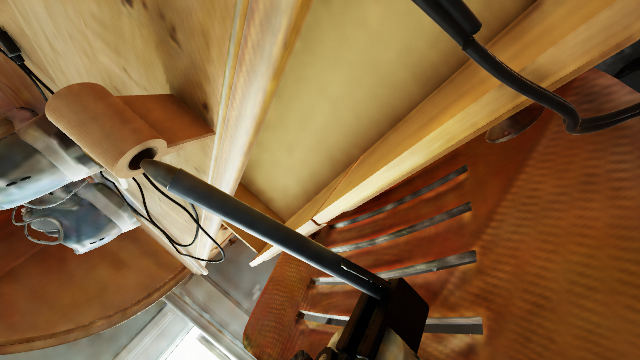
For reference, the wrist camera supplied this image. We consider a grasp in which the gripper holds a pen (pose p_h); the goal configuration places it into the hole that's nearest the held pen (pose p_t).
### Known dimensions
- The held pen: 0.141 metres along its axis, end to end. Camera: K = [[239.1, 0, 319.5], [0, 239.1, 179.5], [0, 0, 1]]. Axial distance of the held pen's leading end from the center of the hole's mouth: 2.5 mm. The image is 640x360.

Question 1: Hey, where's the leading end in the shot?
(141, 161)
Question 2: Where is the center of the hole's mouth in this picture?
(143, 159)
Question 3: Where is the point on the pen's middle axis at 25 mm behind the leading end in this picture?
(205, 195)
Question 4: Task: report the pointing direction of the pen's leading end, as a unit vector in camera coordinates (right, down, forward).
[-0.81, -0.52, -0.26]
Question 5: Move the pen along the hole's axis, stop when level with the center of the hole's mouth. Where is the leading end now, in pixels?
(136, 157)
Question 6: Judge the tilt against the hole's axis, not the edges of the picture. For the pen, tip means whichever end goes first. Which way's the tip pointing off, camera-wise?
Toward the camera.
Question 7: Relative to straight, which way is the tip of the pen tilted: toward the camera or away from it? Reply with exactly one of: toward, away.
toward
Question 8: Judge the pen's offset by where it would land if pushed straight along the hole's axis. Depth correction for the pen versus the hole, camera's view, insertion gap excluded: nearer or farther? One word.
farther
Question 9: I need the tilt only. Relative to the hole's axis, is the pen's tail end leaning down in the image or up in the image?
up
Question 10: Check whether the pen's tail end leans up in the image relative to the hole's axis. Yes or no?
yes
